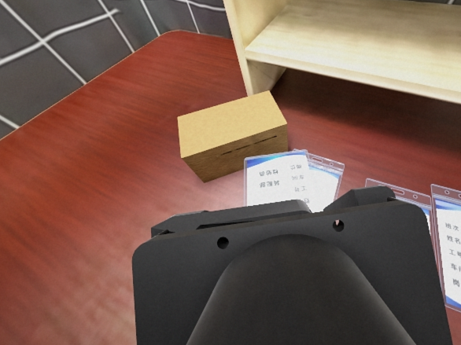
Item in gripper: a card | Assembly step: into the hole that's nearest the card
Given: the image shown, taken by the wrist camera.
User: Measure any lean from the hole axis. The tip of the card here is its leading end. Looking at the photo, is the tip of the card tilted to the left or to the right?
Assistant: To the right.
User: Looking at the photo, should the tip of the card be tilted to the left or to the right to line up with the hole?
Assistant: To the left.
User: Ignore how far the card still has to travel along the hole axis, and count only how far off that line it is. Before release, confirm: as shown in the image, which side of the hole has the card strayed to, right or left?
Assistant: Right
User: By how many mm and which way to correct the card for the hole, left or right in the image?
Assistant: 26.7 mm left
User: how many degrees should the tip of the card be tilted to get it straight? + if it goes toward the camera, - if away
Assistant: +6°
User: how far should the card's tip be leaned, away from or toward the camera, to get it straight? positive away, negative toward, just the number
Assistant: -6°
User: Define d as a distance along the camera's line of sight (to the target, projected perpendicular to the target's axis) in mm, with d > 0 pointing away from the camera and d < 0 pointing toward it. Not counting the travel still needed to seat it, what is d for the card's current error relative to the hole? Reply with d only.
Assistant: 4.9
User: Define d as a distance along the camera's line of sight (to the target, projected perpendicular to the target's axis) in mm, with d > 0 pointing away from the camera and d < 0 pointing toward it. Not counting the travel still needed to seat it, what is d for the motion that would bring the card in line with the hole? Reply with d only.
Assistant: -4.9
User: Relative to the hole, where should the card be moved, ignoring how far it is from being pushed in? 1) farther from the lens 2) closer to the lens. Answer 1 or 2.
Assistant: 2
